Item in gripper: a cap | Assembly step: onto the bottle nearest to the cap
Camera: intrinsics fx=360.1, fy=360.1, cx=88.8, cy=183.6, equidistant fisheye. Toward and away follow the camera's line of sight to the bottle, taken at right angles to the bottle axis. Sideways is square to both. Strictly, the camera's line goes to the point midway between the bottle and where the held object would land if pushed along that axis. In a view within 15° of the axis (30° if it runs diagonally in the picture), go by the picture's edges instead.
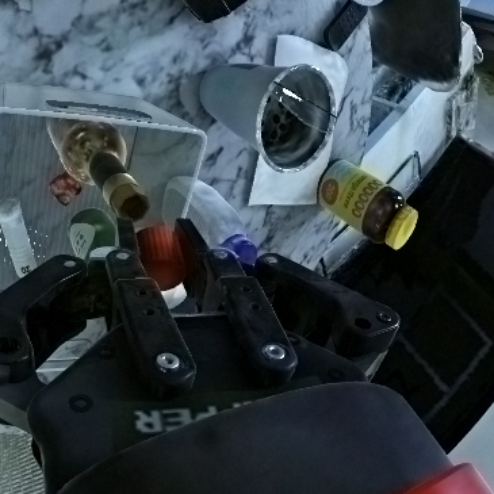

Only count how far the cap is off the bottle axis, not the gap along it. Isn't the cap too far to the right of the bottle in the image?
No
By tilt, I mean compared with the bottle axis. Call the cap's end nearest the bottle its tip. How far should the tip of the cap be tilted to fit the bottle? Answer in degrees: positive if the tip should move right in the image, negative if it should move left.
-17.4°
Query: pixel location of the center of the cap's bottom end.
(153, 243)
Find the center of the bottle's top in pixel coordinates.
(133, 208)
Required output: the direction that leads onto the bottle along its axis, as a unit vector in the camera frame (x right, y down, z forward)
[-0.23, -0.42, 0.88]
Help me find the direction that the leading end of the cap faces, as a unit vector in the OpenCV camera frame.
[0.00, -0.61, 0.79]
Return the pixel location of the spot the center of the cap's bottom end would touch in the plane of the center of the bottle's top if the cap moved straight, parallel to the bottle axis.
(131, 210)
